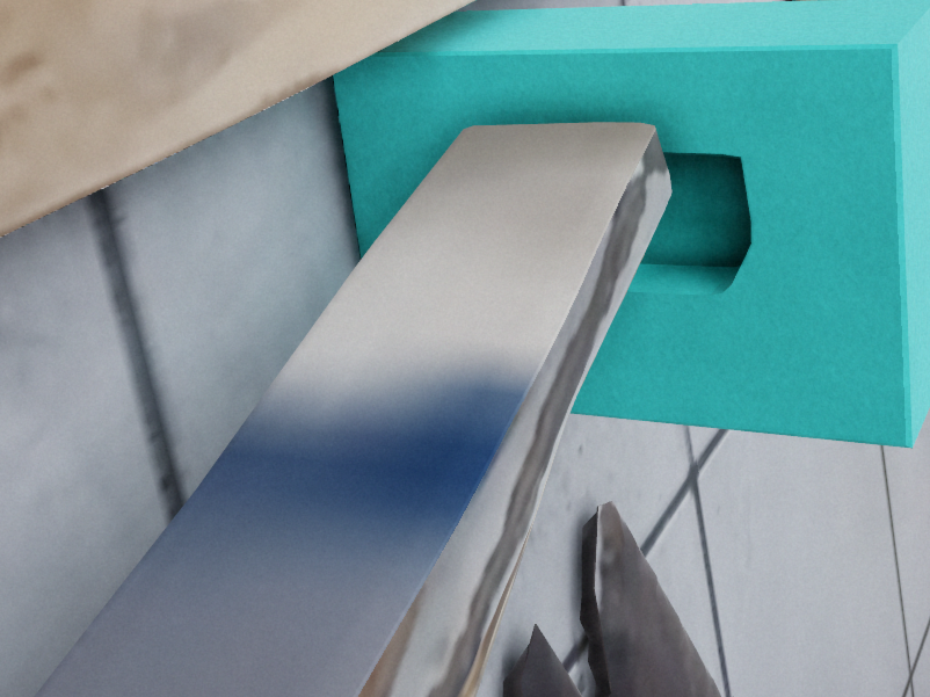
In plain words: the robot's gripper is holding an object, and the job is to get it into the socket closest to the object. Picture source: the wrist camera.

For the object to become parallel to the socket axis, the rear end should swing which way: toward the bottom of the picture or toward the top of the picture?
up
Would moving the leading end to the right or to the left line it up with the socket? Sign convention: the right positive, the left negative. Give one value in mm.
9.6
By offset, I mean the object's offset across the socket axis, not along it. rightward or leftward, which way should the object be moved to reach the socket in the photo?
rightward
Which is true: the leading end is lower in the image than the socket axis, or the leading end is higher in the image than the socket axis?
higher
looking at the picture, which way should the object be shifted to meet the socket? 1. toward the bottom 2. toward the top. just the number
1
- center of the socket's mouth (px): (639, 222)
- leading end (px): (568, 177)
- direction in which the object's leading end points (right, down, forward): [0.33, -0.56, 0.76]
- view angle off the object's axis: 38°
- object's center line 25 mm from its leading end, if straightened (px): (499, 231)
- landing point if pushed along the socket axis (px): (585, 164)
